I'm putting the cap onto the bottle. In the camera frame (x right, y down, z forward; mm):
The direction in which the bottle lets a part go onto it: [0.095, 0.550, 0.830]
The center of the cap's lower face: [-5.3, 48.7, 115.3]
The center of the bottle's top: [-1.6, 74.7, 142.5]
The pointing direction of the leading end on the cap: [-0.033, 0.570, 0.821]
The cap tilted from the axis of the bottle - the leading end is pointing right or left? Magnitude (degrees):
Left, 7.4°
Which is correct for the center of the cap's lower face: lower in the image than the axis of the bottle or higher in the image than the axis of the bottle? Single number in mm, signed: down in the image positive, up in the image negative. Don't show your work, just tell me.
-7
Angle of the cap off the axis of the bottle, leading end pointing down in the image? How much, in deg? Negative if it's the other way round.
1.2
